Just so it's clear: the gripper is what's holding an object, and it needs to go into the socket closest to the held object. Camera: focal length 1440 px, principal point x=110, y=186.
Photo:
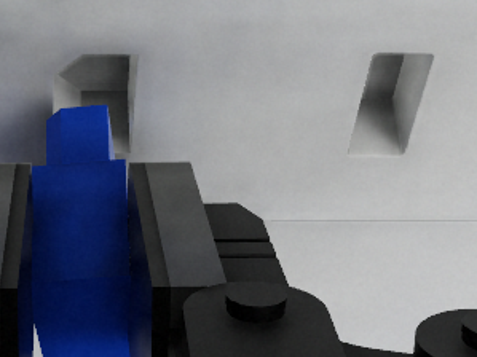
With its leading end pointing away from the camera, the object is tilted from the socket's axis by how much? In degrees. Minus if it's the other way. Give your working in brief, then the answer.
If it were straight, the object would be seen about 50° from end-on
It's seen about 51° from end-on
Its back end leans 51 - 50 = 1° away from the camera, so its leading end points towards the camera
Final answer: -1

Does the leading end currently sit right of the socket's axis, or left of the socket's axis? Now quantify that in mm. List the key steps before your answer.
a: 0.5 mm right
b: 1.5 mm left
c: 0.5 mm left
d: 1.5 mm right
Leading end at x=82, y=149, socket at x=94, y=106
Gap along the axis ≈ 4.0 mm
Pushed straight in, it lands at x=82, y=125
Its miss has a component of 12.0 px left
Scale that way ≈ 7.9 px/mm
Offset = 12.0 / 7.9 = 1.5 mm
Final answer: b

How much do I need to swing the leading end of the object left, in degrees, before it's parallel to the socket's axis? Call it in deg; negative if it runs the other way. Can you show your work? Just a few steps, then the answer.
Leading end at x=82, y=149
20 mm back along its center line: x=86, y=281
If it were straight, that would be at x=84, y=281
The difference has a component of 1.9 px right
At about 8.52 px/mm, that's 1.9 / 8.52 = 0.2 mm
Its back end leans asin(0.2 / 20) = 1° that way, so its leading end points left
Final answer: -1

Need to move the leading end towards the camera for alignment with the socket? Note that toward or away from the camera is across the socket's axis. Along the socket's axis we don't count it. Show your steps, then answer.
Leading end at x=82, y=149, socket at x=94, y=106
Gap along the axis ≈ 4.0 mm
Pushed straight in, it lands at x=82, y=125
Its miss has a component of 19.1 px away from the camera
Scale that way ≈ 5.17 px/mm
Offset = 19.1 / 5.17 = 3.7 mm
Final answer: yes
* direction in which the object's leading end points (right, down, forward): [-0.03, -0.79, 0.61]
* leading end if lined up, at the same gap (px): x=94, y=130
